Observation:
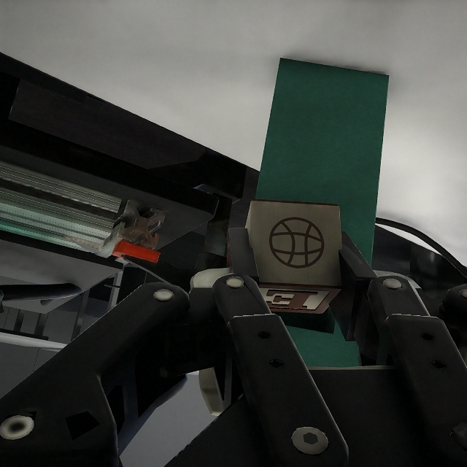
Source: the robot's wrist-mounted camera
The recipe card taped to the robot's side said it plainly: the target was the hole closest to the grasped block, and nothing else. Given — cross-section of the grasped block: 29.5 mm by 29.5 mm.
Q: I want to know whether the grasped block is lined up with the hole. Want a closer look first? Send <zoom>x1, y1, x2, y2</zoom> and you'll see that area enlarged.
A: <zoom>170, 180, 410, 420</zoom>
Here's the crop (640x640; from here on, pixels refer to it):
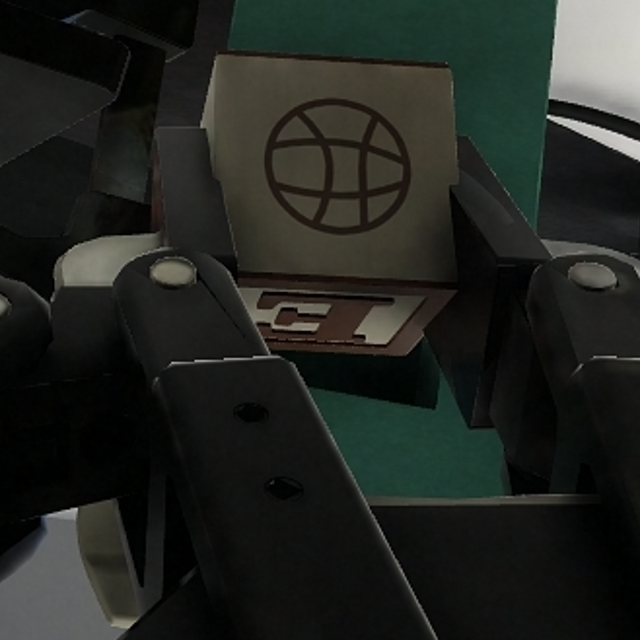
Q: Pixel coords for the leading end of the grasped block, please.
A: [297, 247]
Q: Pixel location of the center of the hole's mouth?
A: [344, 287]
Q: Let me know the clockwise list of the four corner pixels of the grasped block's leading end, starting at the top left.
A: [194, 145], [397, 156], [406, 356], [189, 345]
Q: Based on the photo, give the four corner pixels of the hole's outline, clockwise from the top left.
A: [258, 171], [459, 206], [436, 410], [225, 371]
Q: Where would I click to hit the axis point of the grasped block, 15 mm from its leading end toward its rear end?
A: [316, 208]
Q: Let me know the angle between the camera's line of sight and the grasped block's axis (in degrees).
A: 22
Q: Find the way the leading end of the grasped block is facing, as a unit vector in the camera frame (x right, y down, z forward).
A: [-0.07, 0.41, 0.91]
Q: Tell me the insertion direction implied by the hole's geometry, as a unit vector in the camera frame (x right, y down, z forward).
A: [-0.02, 0.31, 0.95]
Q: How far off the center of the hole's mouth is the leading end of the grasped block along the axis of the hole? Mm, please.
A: Unclear from nearly end-on: about 8 to 29 mm. A look from the side would settle it.
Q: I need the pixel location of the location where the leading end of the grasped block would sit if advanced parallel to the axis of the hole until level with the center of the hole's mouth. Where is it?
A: [288, 266]
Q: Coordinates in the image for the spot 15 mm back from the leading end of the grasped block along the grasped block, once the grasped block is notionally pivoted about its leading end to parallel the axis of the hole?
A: [310, 220]
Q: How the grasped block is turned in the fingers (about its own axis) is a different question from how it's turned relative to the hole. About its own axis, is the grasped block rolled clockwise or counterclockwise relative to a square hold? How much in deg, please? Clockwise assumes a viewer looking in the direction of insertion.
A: 3° clockwise
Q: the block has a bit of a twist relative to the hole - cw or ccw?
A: ccw
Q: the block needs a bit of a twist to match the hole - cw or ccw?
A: cw
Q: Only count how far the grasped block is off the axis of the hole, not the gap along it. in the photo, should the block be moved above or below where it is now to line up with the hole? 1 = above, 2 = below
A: 2
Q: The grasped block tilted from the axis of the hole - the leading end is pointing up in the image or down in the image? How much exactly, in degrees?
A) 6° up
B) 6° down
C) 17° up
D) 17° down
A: B
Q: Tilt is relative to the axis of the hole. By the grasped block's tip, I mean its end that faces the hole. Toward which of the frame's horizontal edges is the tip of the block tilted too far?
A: Toward the bottom edge
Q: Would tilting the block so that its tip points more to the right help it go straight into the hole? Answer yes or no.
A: yes
